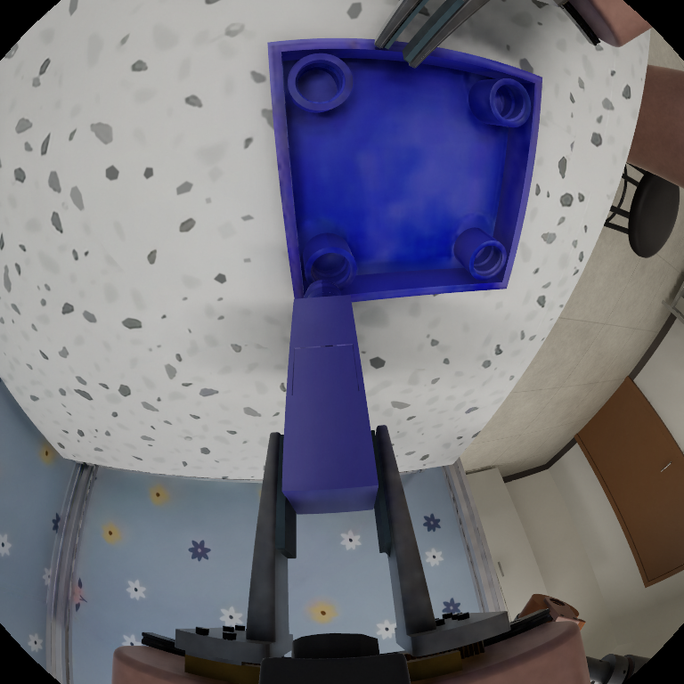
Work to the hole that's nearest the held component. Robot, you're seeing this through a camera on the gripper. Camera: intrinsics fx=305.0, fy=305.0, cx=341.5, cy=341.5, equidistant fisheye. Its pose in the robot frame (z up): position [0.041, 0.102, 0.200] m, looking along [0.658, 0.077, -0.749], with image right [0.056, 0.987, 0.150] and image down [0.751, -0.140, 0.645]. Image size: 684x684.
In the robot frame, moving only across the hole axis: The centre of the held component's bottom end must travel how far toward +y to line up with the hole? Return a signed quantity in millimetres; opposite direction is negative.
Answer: 6.5
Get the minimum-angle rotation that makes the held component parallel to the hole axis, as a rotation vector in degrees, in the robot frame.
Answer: [-5, -2, 0]
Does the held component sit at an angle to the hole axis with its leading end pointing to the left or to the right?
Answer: Right
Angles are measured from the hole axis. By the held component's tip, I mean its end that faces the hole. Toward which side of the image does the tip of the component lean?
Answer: Right
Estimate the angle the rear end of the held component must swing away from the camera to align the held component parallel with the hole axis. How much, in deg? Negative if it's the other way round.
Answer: -2
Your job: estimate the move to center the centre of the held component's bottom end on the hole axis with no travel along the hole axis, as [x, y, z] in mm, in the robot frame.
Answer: [-10.7, 6.5, 0.0]
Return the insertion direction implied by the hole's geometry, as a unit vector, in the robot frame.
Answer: [0.00, 0.00, -1.00]
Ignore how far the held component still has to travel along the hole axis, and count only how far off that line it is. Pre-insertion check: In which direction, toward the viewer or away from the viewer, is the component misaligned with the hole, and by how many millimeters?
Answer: Away from the viewer, 9.9 mm
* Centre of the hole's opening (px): (330, 271)
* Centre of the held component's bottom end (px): (323, 293)
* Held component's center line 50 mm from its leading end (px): (325, 350)
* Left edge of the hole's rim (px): (311, 275)
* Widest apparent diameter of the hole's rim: 40 px
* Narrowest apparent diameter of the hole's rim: 35 px
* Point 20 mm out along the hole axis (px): (335, 287)
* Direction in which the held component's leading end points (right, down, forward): [-0.07, -0.68, 0.73]
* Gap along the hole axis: 7.6 mm
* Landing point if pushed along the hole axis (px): (322, 287)
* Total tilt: 5 degrees
